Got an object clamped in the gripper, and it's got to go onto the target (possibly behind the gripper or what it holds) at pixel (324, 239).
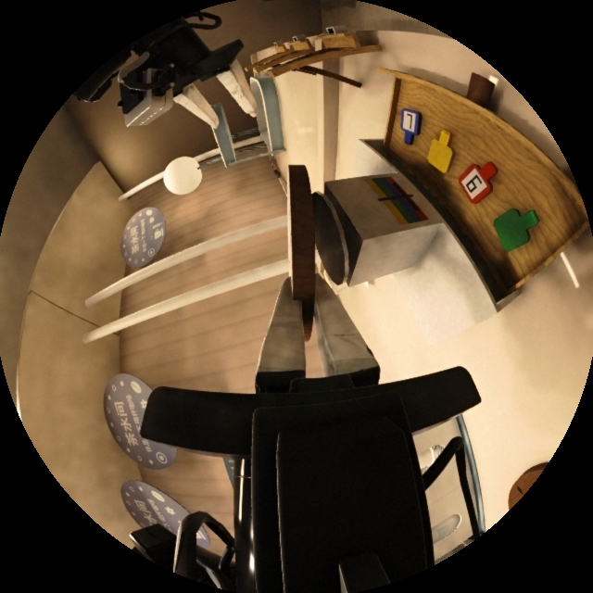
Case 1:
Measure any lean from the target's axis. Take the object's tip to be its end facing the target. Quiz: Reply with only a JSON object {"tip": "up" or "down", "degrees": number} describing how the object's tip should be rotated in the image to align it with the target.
{"tip": "up", "degrees": 15}
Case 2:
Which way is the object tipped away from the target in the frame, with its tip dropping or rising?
dropping
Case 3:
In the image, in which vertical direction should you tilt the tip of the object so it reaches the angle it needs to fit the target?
Up
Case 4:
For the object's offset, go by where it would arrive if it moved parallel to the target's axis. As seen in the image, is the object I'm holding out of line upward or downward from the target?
downward
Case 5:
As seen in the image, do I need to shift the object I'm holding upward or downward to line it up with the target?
upward
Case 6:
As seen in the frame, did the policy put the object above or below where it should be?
Below
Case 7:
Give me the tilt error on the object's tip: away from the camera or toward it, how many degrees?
Toward the camera, 4°
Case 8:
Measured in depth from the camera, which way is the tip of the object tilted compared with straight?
Toward the camera
